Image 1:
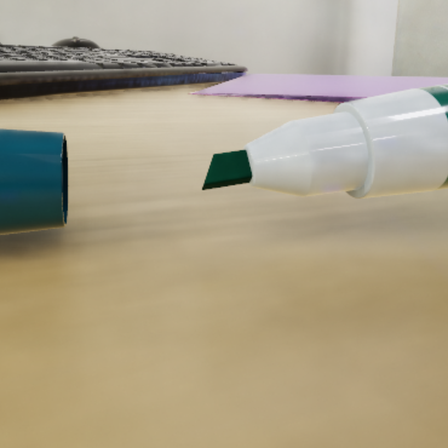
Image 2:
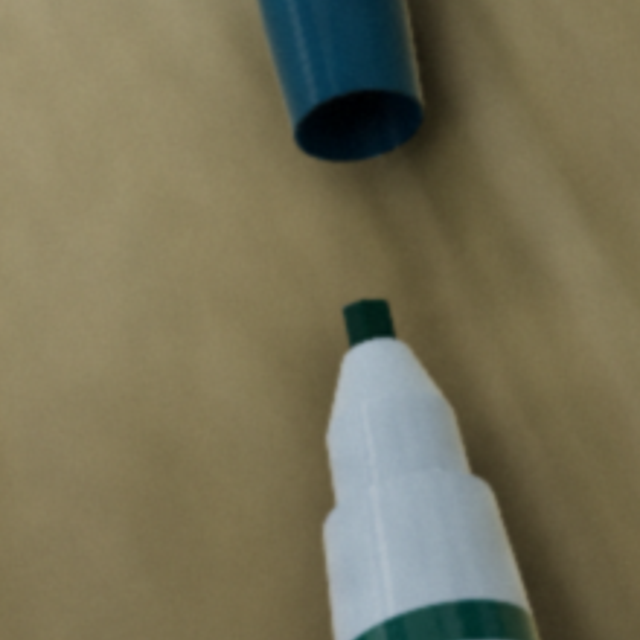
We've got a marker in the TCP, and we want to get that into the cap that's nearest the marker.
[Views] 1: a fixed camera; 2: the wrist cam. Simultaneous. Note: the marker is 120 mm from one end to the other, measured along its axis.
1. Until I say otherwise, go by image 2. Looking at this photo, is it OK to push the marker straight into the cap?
Not yet. Tilt the marker's back end 7 degrees farther from the camera, pivoting on its leading end. Shift the marker 3.7 mm right. Then slide it straight in.
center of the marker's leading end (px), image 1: (200, 179)
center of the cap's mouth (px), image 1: (65, 179)
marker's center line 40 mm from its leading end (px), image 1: (434, 143)
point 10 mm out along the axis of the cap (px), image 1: (134, 177)
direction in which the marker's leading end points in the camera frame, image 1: [-0.96, 0.13, -0.24]
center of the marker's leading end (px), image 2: (359, 298)
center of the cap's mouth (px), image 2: (359, 126)
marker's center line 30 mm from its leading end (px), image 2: (417, 575)
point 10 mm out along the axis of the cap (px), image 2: (378, 207)
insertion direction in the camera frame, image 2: [-0.23, -0.81, 0.53]
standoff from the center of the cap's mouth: 19.4 mm
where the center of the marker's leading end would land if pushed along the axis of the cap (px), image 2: (324, 134)
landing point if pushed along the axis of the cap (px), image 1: (63, 183)
